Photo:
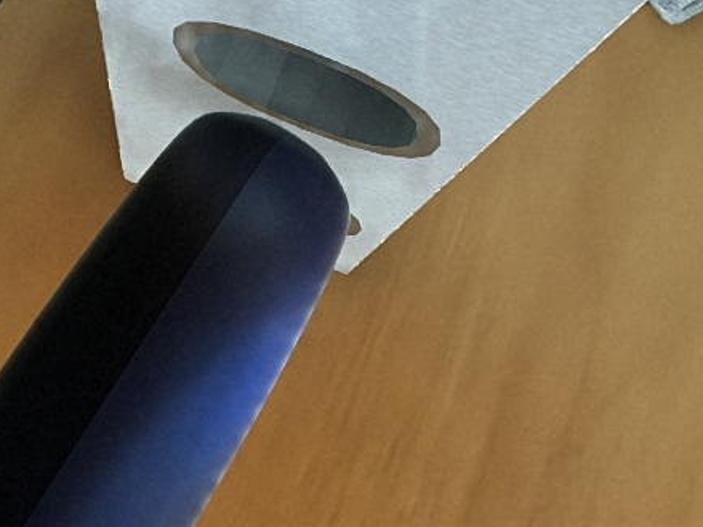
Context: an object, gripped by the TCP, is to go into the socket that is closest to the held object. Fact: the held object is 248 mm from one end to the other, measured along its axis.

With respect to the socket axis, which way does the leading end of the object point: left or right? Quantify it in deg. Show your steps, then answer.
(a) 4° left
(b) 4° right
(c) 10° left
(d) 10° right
Leading end at (290, 140)
50 mm back along its center line: (92, 458)
If it were straight, that would be at (149, 492)
The difference has a component of 66.1 px left
At about 7.7 px/mm, that's 66.1 / 7.7 = 8.6 mm
Its rear end leans asin(8.6 / 50) = 10° that way, so its leading end points right
Answer: d
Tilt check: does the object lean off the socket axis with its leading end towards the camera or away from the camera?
Towards
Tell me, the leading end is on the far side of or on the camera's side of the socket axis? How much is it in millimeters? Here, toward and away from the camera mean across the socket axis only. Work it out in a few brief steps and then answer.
Leading end at (290, 140), socket at (303, 92)
Gap along the axis ≈ 6.0 mm
Pushed straight in, it lands at (304, 103)
Its miss has a component of 9.3 px away from the camera
Scale that way ≈ 1.88 px/mm
Offset = 9.3 / 1.88 = 4.9 mm
Answer: Far side, 4.9 mm
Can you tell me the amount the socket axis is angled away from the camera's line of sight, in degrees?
74°
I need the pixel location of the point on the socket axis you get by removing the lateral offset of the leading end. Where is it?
(288, 130)
